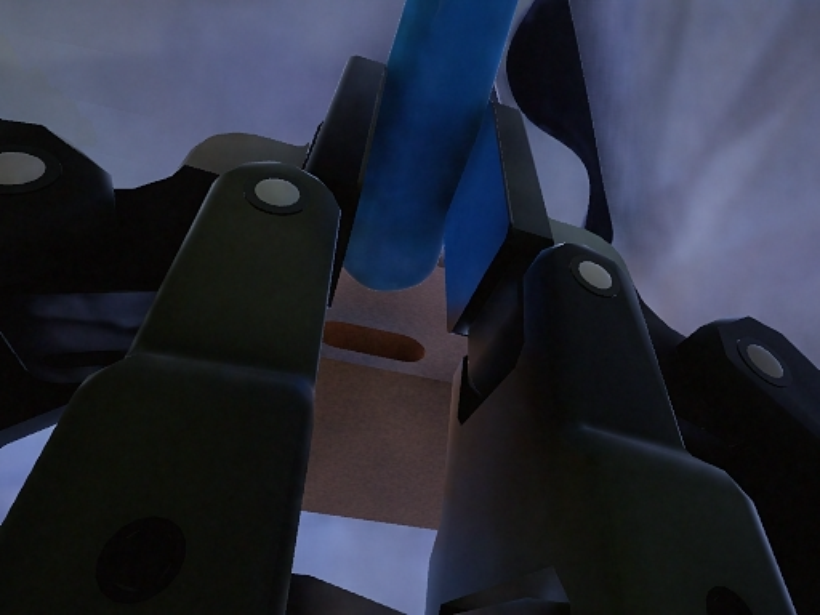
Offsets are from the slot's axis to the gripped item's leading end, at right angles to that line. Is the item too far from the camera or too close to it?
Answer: Too far from the camera, by 14.1 mm.
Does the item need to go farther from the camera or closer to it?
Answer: Closer to the camera, by 14.1 mm.
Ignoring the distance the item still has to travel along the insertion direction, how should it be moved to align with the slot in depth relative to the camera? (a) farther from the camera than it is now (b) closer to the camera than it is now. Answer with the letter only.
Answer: b
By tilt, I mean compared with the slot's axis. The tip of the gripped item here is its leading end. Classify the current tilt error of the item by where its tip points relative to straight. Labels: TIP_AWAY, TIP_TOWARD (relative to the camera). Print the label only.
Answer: TIP_AWAY
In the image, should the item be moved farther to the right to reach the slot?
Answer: Yes
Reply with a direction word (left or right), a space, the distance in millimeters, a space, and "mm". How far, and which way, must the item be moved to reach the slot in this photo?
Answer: right 2.3 mm
